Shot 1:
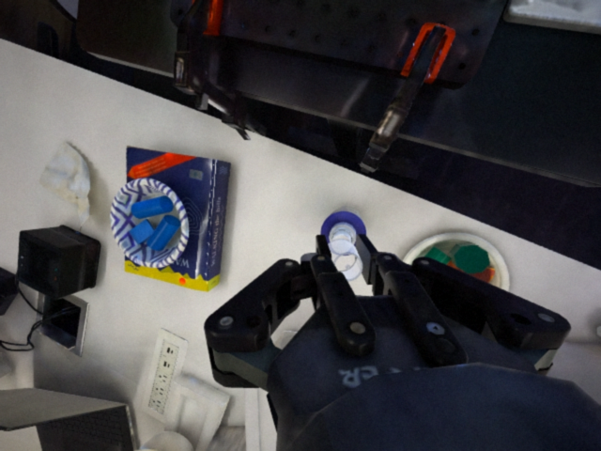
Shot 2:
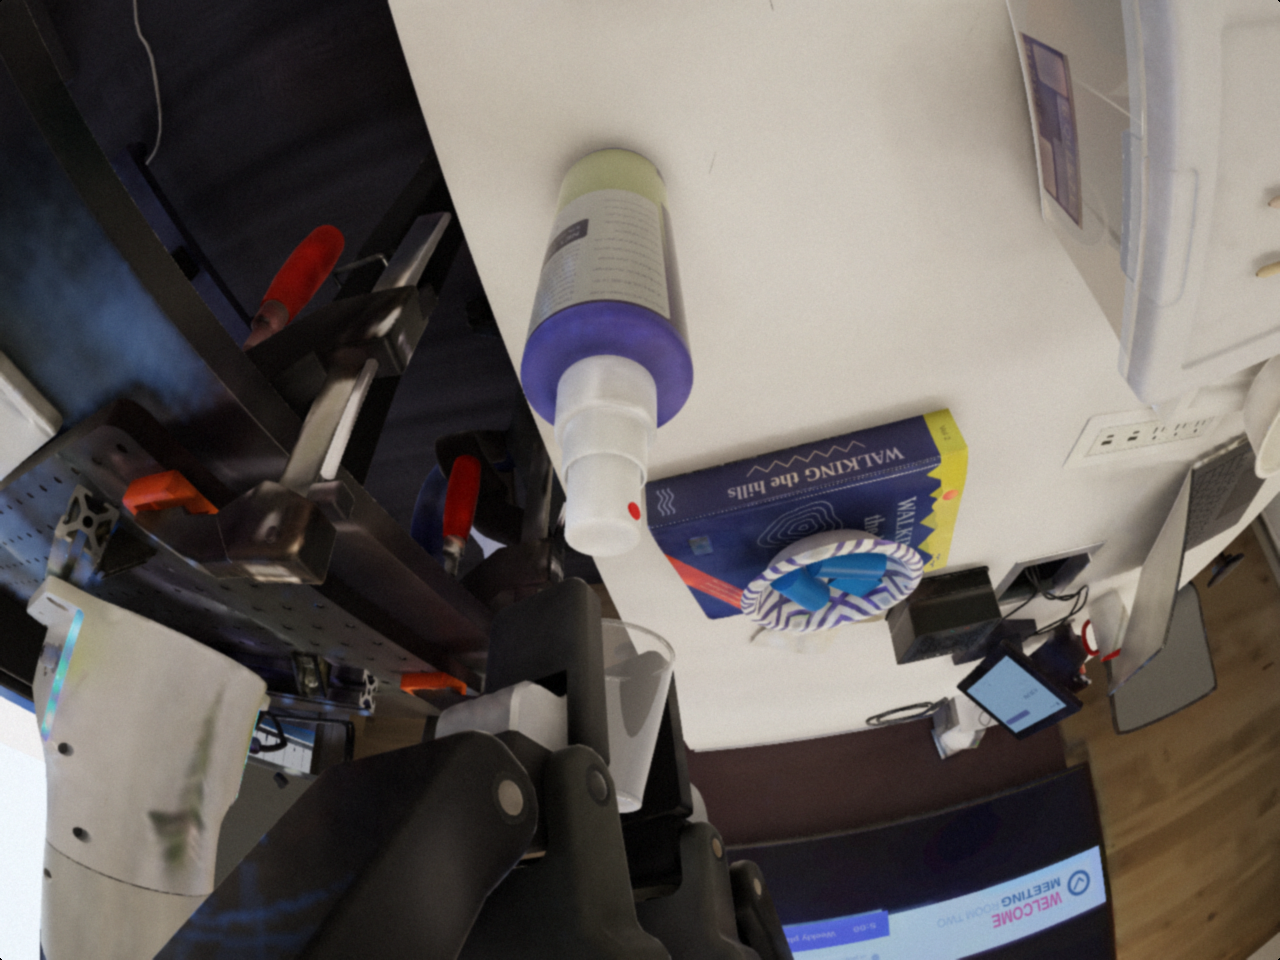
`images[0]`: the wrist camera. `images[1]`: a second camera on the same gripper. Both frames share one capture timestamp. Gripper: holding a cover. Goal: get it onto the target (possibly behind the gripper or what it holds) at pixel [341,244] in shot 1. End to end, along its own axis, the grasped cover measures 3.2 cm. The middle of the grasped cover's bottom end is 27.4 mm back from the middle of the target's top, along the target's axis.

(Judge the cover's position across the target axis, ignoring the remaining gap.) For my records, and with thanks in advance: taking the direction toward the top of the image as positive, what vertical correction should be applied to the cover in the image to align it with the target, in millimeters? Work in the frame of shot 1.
+2.7 mm
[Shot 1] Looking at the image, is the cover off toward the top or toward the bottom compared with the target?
It's off toward the bottom of the image.
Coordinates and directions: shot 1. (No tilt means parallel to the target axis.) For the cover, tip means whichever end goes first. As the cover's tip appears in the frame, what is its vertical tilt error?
Tip tilted down
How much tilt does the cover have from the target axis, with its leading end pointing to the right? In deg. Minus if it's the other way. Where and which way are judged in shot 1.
-11
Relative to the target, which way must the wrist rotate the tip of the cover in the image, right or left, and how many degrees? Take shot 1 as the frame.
Right, 11 degrees
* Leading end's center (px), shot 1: [340, 255]
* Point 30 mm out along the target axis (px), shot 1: [339, 252]
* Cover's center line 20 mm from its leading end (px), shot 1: [344, 262]
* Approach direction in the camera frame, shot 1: [0.22, -0.14, 0.97]
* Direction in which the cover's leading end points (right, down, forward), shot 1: [0.02, -0.10, 0.99]
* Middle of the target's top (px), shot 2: [602, 539]
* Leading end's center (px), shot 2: [611, 650]
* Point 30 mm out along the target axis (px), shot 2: [601, 665]
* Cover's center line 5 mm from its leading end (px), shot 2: [608, 672]
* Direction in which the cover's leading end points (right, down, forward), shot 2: [0.11, -0.70, 0.71]
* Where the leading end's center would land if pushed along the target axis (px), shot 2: [611, 535]
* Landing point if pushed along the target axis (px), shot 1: [341, 247]
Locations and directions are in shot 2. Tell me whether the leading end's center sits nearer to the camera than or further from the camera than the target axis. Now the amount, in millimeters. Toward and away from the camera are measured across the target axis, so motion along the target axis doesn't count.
1.8 mm nearer
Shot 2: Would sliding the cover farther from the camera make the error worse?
No
